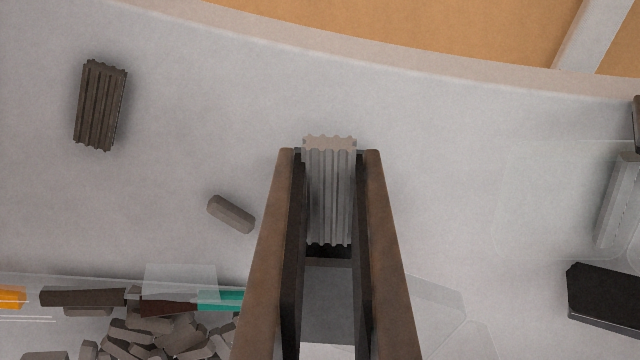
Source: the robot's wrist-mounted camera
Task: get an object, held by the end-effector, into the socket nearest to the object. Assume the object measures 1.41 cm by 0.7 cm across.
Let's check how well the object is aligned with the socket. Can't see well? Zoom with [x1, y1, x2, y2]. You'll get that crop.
[210, 60, 440, 290]
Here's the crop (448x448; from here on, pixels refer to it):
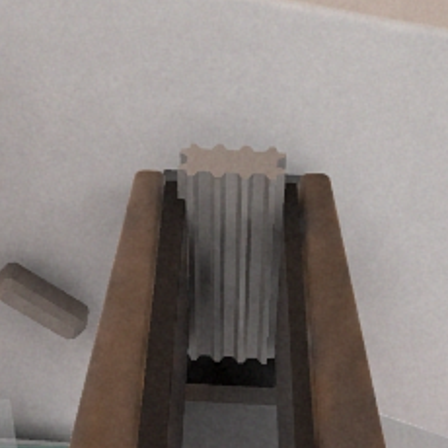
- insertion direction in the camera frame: [0.01, 0.79, 0.61]
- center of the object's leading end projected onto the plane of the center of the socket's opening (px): (229, 378)
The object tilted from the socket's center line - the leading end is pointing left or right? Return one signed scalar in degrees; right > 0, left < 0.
-1
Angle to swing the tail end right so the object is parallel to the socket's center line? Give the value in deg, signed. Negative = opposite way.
-1
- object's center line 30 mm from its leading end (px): (231, 196)
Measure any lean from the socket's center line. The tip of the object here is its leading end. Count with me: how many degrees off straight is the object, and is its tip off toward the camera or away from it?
4 degrees, away from the camera.
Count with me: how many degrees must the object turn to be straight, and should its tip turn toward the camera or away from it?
4 degrees, toward the camera.
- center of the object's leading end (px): (229, 344)
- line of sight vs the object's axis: 42°
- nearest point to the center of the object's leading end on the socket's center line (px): (230, 329)
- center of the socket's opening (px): (230, 363)
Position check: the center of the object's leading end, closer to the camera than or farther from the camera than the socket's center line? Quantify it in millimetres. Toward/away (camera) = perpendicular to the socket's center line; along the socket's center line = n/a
closer, 3.4 mm
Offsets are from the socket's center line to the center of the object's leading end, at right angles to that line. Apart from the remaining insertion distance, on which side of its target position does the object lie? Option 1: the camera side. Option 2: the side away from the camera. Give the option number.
1
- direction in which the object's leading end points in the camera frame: [0.00, 0.74, 0.67]
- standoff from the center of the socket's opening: 7.3 mm
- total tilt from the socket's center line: 4°
